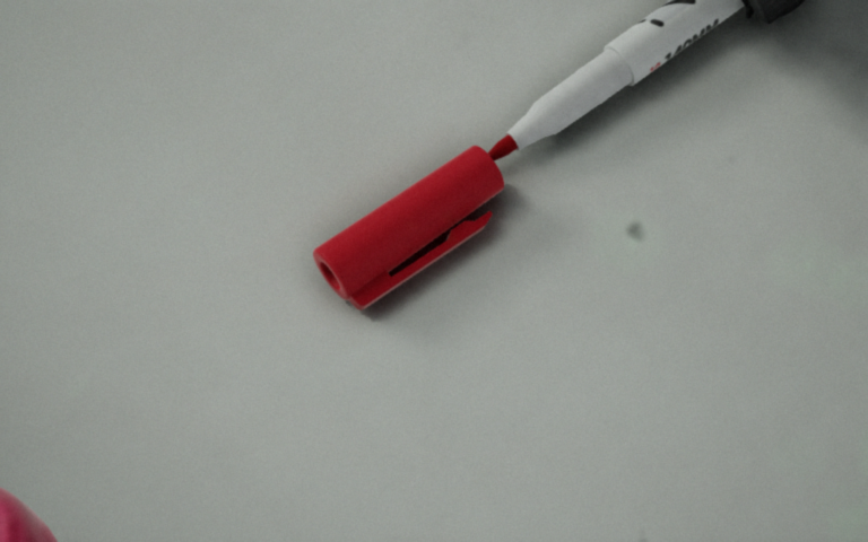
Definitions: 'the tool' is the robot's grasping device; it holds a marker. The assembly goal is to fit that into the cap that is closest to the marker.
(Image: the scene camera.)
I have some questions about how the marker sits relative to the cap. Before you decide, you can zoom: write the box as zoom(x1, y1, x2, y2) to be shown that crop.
zoom(420, 40, 620, 240)
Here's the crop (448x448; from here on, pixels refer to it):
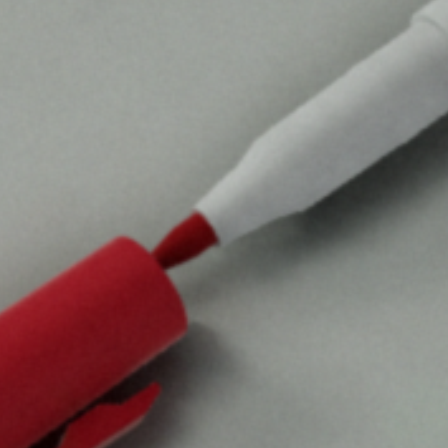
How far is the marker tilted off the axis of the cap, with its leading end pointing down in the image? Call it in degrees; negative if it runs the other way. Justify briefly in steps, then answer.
Leading end at (148, 267)
30 mm back along its center line: (401, 89)
If it were straight, that would be at (400, 96)
The difference has a component of 5.6 px up in the image
At about 10.7 px/mm, that's 5.6 / 10.7 = 0.5 mm
Its tail end leans asin(0.5 / 30) = 1° that way, so its leading end points down in the image
So: 1
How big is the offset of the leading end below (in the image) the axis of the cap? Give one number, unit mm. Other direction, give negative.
-1.4
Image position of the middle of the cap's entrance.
(152, 284)
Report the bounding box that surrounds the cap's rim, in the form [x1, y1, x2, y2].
[119, 241, 184, 328]
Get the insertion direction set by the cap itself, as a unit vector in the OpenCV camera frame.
[-0.79, 0.55, -0.27]
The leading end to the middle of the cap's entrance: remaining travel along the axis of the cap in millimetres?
1.5 mm
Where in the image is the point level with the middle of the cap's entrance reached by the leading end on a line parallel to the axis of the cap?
(135, 276)
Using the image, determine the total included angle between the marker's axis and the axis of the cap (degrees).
3
